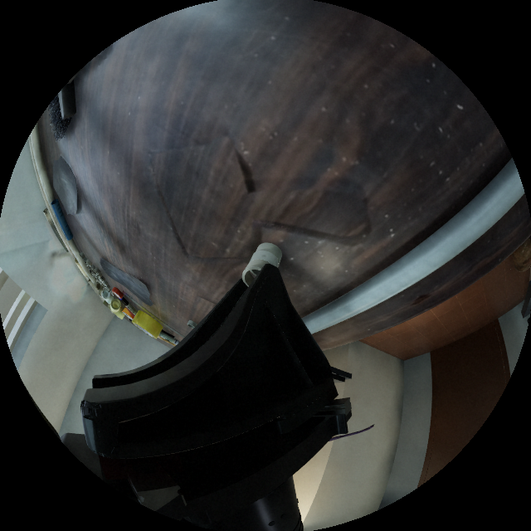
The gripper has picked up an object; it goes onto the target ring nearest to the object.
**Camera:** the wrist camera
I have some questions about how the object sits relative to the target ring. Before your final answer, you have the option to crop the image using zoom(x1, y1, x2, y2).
zoom(210, 210, 310, 310)
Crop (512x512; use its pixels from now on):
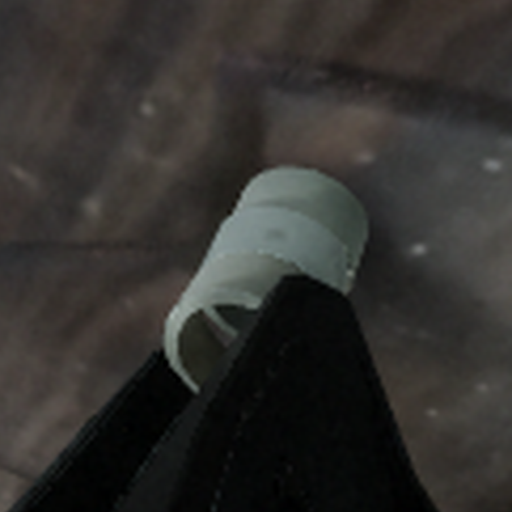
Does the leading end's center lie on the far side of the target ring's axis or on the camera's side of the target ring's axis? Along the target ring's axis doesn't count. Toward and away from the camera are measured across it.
camera's side
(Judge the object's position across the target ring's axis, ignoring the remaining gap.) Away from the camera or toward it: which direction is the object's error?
Toward the camera.
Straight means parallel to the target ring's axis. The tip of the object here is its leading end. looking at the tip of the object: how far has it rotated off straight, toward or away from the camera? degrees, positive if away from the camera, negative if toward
+13°
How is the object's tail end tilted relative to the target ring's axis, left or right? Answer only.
left
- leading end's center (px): (260, 315)
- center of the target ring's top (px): (263, 304)
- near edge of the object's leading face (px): (285, 258)
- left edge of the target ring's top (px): (195, 276)
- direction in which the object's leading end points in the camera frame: [0.27, -0.52, 0.81]
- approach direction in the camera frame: [0.28, -0.70, 0.66]
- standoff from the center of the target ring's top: 4 mm
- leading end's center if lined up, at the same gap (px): (255, 322)
